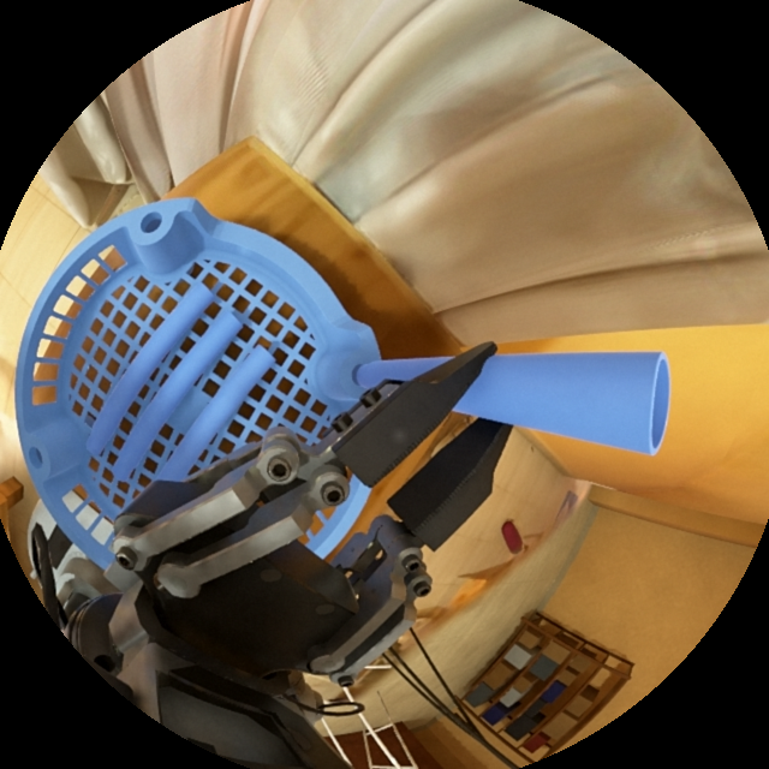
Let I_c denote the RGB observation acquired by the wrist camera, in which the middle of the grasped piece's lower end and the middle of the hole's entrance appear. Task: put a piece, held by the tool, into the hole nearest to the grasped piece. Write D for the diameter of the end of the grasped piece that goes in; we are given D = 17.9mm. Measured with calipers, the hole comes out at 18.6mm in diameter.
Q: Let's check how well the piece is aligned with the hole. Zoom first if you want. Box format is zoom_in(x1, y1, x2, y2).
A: zoom_in(320, 310, 450, 440)
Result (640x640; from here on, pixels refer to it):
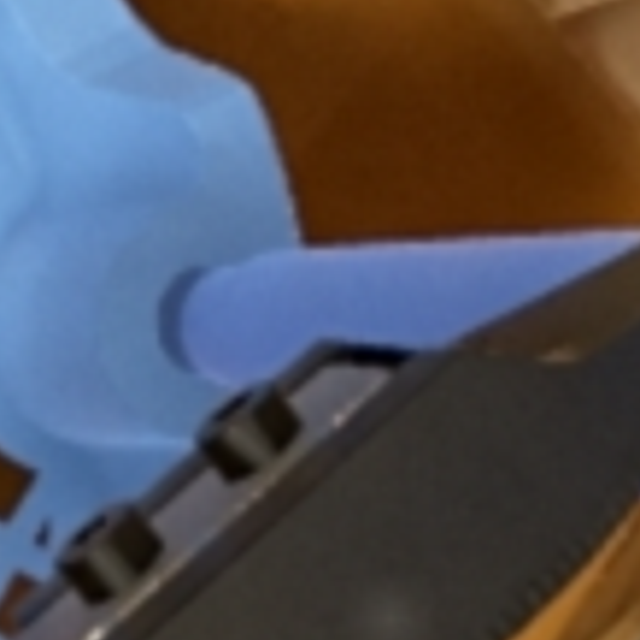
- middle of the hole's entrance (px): x=211, y=321
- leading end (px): x=235, y=325
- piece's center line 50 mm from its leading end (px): x=370, y=337
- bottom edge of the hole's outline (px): x=207, y=380
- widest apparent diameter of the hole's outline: 117 px
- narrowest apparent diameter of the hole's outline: 106 px
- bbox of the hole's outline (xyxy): [156, 262, 263, 379]
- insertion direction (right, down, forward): [-0.46, -0.05, 0.89]
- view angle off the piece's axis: 19°
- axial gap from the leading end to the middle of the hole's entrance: 13.4 mm
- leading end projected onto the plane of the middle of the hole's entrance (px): x=201, y=323

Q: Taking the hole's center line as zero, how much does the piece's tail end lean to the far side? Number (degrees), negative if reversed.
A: -6

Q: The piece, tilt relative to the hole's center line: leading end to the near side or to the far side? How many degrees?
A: far side, 6°

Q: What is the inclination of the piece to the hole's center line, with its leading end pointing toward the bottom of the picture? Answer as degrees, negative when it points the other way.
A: 0
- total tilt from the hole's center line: 6°
